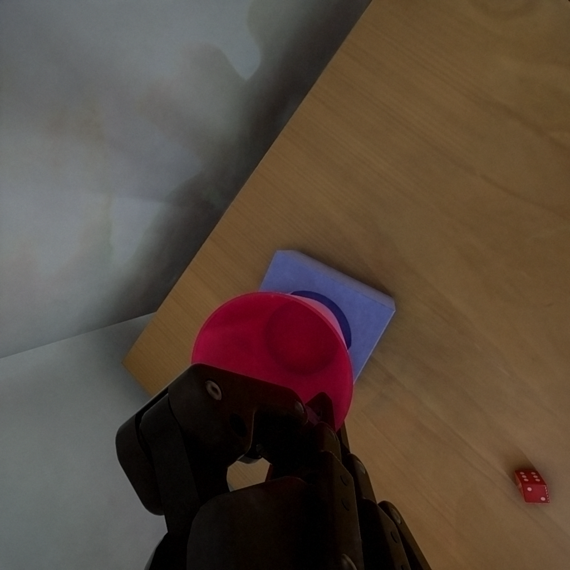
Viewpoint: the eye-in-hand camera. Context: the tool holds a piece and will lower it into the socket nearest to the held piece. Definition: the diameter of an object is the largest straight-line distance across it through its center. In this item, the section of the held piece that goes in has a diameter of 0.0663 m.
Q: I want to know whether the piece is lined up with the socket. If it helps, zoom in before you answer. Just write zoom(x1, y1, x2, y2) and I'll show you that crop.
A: zoom(240, 260, 410, 430)
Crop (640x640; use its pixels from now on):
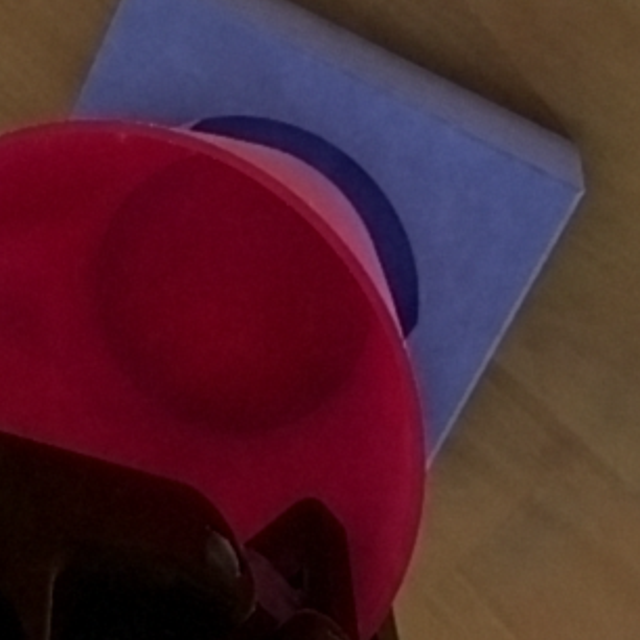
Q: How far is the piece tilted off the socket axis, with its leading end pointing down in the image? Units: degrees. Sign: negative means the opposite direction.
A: 3
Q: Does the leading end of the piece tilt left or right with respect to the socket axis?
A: left
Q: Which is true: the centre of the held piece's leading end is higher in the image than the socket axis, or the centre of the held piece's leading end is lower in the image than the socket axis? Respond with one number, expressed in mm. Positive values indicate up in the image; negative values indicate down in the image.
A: 1
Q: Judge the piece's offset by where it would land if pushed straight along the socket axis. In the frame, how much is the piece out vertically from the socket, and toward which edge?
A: 1 mm, toward the top edge
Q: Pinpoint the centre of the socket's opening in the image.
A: (243,287)
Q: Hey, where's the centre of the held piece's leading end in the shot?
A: (233,288)
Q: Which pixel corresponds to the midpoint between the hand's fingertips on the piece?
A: (292,575)
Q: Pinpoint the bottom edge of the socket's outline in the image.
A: (242,453)
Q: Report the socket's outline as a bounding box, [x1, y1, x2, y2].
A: [82, 115, 419, 454]
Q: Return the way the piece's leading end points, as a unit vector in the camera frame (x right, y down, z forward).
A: [0.25, -0.05, 0.97]
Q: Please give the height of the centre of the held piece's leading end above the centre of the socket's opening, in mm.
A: 4 mm
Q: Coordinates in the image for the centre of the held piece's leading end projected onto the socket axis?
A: (238,293)
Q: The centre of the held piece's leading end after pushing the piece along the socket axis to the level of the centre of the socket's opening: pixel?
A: (238,283)
